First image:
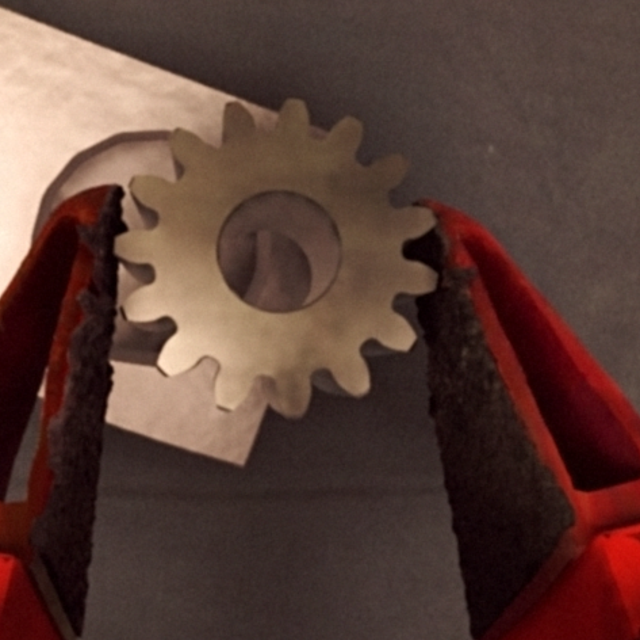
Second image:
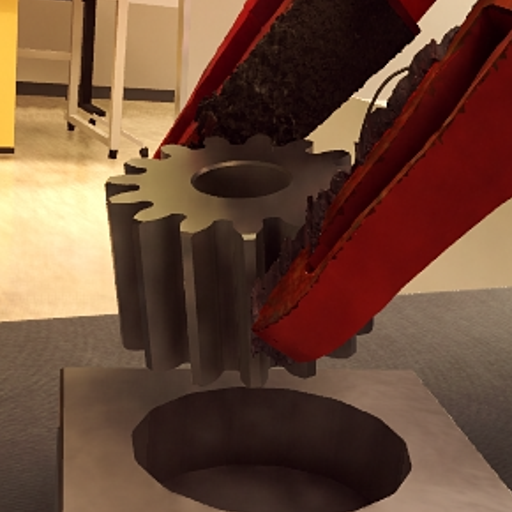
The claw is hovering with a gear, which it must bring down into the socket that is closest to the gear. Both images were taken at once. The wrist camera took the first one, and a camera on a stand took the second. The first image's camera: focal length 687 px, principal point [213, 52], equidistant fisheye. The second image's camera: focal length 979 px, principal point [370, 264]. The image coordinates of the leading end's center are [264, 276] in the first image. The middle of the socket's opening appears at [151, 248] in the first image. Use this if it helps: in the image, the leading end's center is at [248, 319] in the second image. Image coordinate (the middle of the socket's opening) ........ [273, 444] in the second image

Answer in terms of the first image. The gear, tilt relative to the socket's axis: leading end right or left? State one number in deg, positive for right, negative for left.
5
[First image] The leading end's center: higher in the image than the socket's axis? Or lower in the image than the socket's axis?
Lower
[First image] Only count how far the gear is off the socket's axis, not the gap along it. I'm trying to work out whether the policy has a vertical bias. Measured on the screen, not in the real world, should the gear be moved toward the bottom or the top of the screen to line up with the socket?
Top
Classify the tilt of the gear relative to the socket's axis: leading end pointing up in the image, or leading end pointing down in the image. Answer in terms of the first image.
Down
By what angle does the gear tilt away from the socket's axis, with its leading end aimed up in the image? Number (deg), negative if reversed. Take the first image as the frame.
-11
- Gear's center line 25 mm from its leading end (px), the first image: [279, 251]
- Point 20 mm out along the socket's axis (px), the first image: [151, 252]
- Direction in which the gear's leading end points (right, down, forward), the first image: [-0.01, 0.44, 0.90]
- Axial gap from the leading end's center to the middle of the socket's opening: 14 mm
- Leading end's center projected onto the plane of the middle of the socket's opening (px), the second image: [240, 394]
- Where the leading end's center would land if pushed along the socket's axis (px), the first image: [251, 271]
